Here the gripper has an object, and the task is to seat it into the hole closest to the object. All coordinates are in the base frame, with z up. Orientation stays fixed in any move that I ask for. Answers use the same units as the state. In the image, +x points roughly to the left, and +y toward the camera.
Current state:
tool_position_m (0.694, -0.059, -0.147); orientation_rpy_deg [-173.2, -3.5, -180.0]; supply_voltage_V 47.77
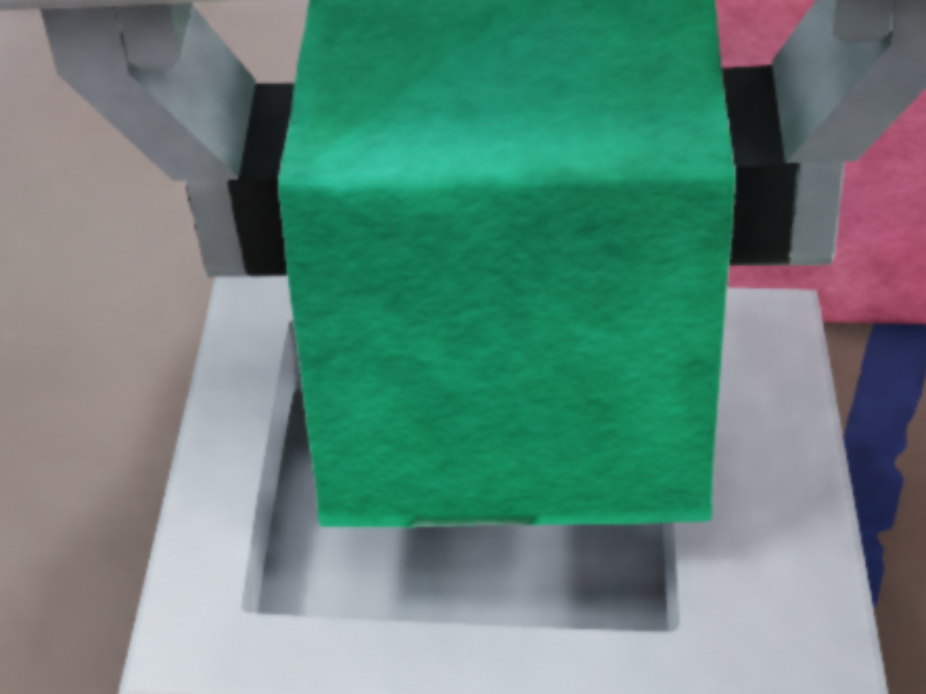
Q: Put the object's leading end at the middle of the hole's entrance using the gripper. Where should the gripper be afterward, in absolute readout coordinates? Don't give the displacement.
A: (0.700, -0.052, -0.155)
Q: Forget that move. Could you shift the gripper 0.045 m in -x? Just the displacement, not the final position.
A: (-0.045, 0.000, 0.000)
